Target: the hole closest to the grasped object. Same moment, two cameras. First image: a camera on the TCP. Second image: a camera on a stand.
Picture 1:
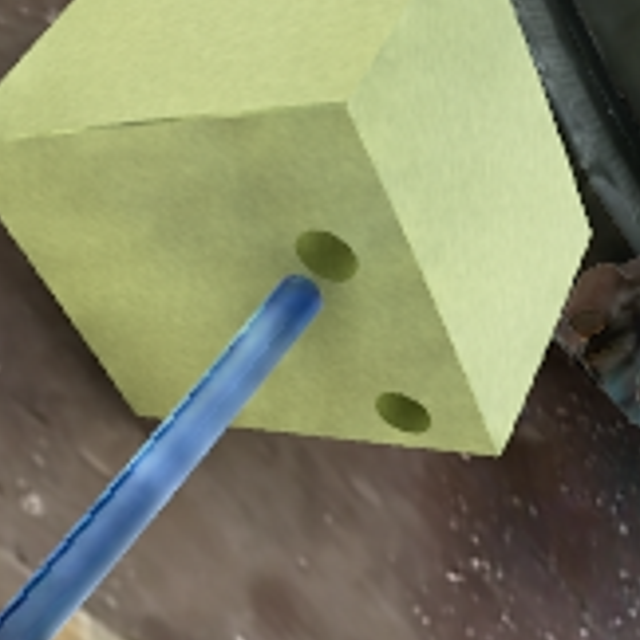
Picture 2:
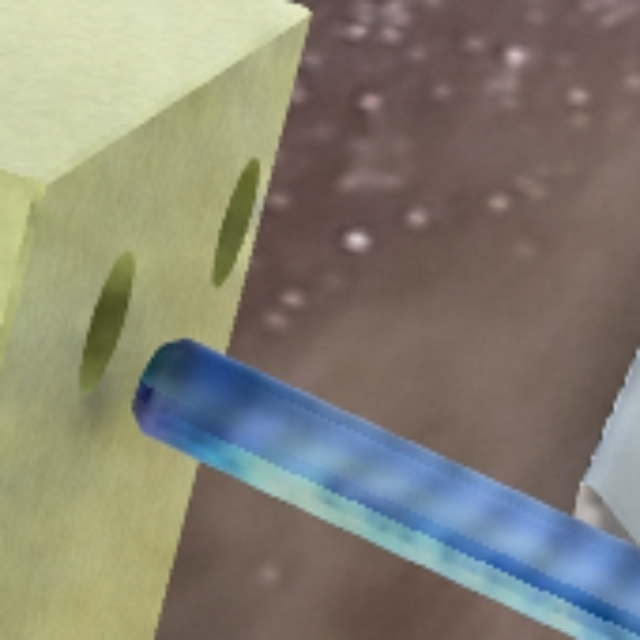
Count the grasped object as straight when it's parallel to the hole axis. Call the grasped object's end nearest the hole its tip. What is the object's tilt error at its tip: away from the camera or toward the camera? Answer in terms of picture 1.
The tip is off by 2° toward the camera.

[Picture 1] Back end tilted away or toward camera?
away

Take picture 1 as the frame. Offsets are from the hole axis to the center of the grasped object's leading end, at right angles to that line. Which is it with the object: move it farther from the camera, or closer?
Move it closer to the camera, 6.2 mm.

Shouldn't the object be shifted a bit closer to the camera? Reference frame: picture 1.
Yes

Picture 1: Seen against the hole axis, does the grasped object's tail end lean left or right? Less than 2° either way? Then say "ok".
left

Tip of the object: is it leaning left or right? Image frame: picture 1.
Right.
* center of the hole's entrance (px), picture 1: [326, 256]
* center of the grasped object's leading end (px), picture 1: [306, 288]
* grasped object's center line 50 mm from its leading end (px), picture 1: [124, 509]
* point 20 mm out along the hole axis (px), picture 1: [274, 344]
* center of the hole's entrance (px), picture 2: [107, 322]
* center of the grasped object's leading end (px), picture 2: [149, 378]
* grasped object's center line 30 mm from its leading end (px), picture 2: [514, 549]
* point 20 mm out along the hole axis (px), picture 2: [364, 403]
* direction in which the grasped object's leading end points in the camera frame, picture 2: [-0.88, -0.39, 0.27]
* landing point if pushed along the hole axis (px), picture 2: [109, 365]
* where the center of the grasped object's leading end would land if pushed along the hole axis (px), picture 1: [313, 275]
